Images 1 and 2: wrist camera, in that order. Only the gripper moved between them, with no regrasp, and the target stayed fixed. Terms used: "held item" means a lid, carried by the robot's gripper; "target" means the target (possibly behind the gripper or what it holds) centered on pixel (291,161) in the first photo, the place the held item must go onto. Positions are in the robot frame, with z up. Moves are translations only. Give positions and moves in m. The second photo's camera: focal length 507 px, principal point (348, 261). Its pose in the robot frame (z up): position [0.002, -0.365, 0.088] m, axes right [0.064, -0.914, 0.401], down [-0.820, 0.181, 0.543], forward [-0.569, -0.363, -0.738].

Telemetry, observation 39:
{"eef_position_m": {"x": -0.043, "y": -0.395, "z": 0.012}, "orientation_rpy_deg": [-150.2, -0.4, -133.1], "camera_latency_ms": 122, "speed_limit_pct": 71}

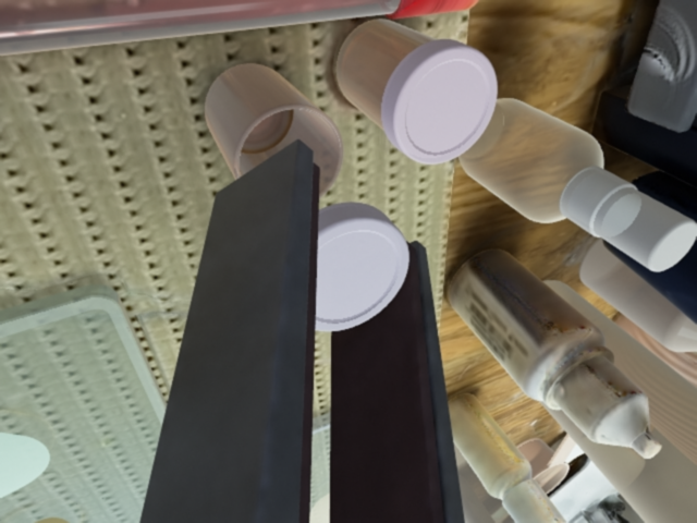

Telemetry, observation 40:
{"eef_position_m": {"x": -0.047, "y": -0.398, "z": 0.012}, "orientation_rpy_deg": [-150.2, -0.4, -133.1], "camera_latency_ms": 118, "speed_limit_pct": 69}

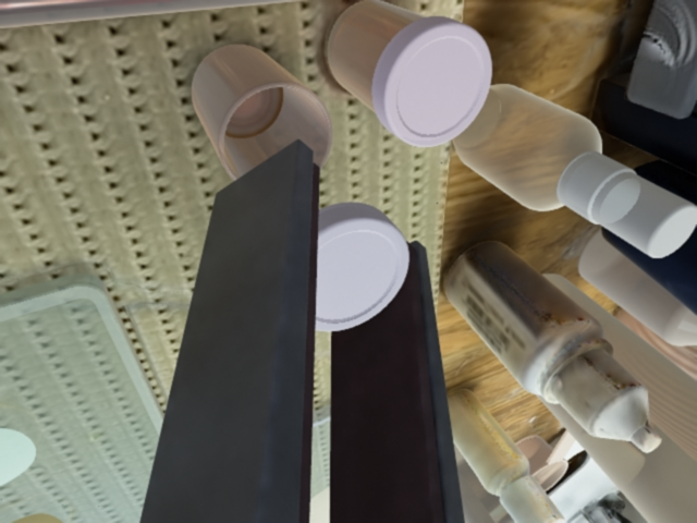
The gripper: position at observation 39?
{"x": -0.043, "y": -0.395, "z": 0.012}
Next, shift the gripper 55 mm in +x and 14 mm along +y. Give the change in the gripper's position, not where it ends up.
{"x": 0.055, "y": 0.014, "z": 0.000}
